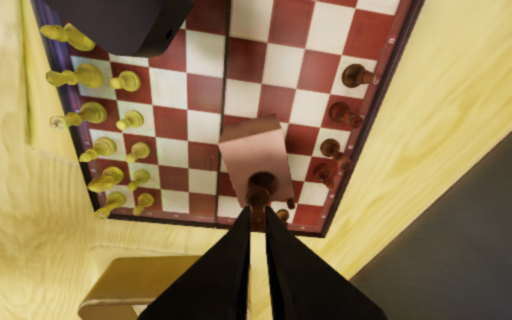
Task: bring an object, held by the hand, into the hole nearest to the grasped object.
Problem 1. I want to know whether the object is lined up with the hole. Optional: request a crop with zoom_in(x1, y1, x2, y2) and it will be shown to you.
zoom_in(220, 150, 320, 250)
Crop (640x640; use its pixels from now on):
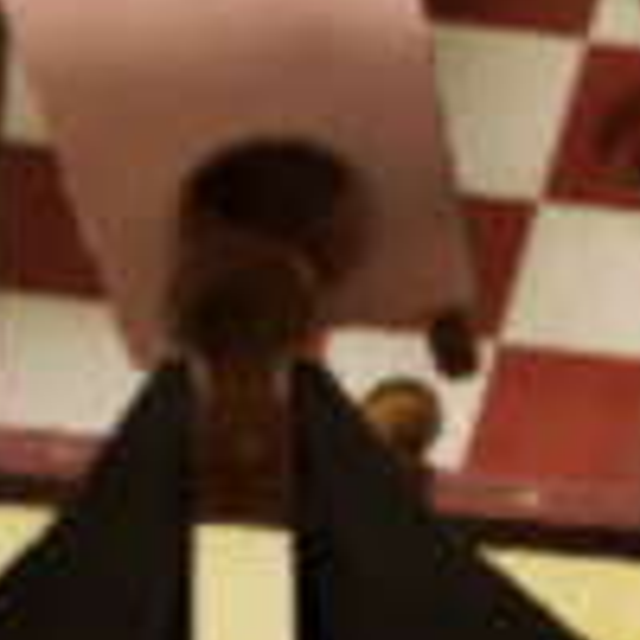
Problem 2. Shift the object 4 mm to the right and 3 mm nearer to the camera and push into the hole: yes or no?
Yes. It's already straight, so go ahead.
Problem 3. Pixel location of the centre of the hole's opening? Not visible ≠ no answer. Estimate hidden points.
(274, 223)
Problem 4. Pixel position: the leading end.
(239, 294)
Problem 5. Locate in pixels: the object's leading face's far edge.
(242, 356)
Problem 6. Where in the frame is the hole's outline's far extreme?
(278, 302)
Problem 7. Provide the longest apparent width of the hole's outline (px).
195 px
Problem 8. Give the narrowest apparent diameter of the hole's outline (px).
162 px
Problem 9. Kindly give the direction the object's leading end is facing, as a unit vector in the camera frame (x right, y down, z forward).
[-0.01, -0.43, 0.90]
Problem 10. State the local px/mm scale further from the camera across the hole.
7.9
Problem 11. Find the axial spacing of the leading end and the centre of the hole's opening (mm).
8 mm
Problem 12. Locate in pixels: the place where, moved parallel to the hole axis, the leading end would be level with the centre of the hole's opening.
(237, 246)
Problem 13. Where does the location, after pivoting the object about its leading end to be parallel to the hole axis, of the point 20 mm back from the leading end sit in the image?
(243, 437)
